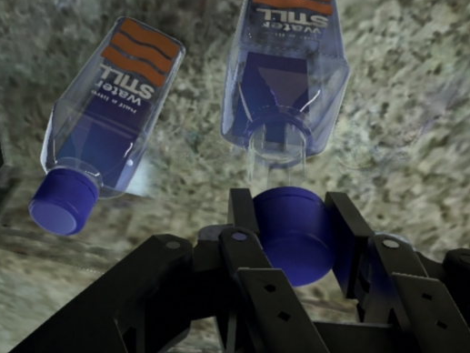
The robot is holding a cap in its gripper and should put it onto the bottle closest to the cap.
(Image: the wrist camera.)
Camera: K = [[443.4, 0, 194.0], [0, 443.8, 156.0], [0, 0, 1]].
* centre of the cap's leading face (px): (284, 216)
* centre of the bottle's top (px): (275, 173)
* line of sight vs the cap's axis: 47°
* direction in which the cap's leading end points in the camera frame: [0.05, -0.63, 0.77]
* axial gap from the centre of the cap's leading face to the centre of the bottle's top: 25.1 mm
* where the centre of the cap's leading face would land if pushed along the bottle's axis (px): (285, 172)
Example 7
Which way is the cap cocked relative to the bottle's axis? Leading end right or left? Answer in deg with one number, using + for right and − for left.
-8
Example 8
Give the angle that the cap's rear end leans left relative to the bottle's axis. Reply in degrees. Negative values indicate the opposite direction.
-8
